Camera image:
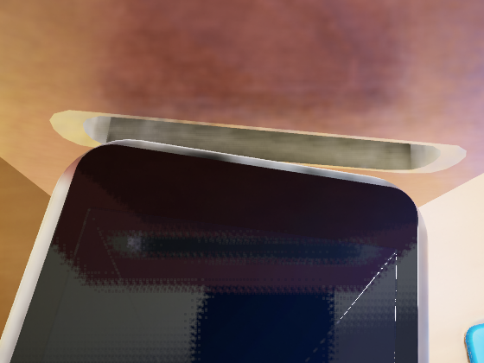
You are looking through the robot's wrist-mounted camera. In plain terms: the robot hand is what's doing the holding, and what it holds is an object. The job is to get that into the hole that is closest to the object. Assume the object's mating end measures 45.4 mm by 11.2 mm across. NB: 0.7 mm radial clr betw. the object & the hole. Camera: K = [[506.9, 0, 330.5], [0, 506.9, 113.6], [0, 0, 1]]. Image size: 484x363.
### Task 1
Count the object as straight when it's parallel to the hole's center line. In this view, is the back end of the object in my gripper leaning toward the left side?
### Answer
Yes

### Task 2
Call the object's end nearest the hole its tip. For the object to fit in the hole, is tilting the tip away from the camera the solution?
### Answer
No

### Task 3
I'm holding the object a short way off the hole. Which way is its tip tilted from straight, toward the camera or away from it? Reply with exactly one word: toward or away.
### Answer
away

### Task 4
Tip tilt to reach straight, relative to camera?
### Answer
5° toward the camera.

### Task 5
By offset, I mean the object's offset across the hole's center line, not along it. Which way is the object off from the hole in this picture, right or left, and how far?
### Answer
Left, 2 mm

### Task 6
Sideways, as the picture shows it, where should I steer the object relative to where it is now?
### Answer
Further right
